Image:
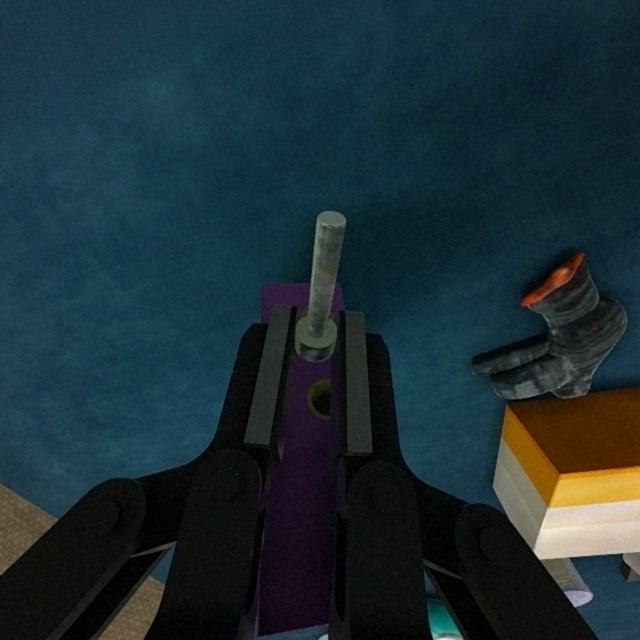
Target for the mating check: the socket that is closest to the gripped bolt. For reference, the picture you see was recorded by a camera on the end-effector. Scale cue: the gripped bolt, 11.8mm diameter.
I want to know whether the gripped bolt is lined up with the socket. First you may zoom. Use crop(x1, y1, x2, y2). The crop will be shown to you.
crop(200, 190, 460, 450)
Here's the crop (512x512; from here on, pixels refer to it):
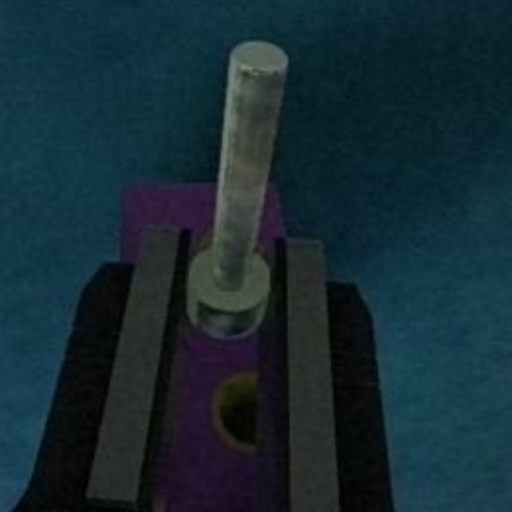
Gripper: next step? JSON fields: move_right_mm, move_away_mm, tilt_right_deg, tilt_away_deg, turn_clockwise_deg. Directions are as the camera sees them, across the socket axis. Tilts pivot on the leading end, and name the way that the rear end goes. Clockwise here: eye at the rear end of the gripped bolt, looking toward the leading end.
{"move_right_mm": 8.6, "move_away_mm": 2.5, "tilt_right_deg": 0, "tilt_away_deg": 0, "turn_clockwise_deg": 0}
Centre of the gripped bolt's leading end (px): [225, 306]
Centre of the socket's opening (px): [254, 410]
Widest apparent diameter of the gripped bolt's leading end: 78 px
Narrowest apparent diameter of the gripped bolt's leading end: 64 px
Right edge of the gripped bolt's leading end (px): [264, 315]
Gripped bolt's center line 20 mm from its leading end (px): [238, 214]
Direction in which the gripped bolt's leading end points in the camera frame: [-0.09, 0.64, 0.76]
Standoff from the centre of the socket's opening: 37 mm
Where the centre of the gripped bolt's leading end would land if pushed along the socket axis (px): [210, 412]
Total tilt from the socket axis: 0.5°
